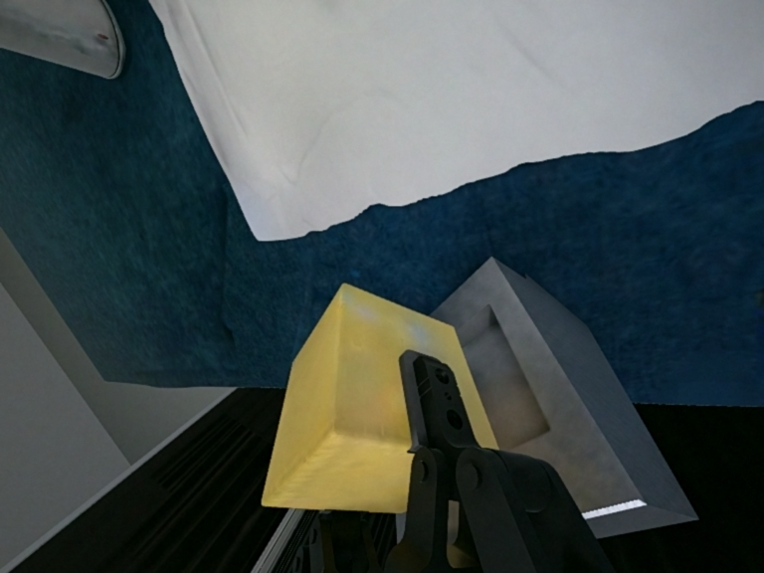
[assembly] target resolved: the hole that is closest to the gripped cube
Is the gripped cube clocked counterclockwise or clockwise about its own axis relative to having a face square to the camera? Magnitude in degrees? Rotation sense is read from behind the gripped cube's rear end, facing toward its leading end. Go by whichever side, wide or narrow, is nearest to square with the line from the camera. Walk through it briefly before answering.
Across its leading end, its midline runs from x=418, y=359 to x=447, y=493
Square to the camera, that would run from x=439, y=350 to x=419, y=491
So it's rolled about 33° counterclockwise
Final answer: Counterclockwise, 33 deg

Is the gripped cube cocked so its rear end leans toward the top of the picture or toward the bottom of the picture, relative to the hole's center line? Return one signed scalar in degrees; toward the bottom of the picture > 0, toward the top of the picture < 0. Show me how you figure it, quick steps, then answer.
Leading end at x=430, y=414
50 mm back along its center line: x=346, y=394
If it were straight, that would be at x=349, y=387
The difference has a component of 7.1 px toward the bottom of the picture
At about 2.28 px/mm, that's 7.1 / 2.28 = 3.1 mm
Its rear end leans asin(3.1 / 50) = 4° that way, so its leading end points toward the top of the picture
Final answer: 4

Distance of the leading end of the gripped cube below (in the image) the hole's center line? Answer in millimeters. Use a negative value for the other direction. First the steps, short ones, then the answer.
Leading end at x=430, y=414, hole at x=461, y=388
Gap along the axis ≈ 15.8 mm
Pushed straight in, it lands at x=452, y=421
Its miss has a component of 34.2 px toward the bottom of the picture
Scale that way ≈ 1.86 px/mm
Offset = 34.2 / 1.86 = 18.4 mm
Final answer: 18.4

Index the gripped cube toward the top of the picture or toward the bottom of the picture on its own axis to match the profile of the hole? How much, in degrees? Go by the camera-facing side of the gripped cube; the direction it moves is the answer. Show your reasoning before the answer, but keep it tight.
Across its leading end, its midline runs from x=418, y=359 to x=447, y=493
Matched to the hole, that would run from x=419, y=359 to x=445, y=494
So it's rolled about 2° toward the top of the picture
Final answer: Down, 2 deg
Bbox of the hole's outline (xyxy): [413, 302, 552, 486]
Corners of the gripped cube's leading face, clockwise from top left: x=389, y=387, x=454, y=326, x=507, y=464, x=402, y=514
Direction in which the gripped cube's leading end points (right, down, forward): [0.85, 0.37, 0.37]
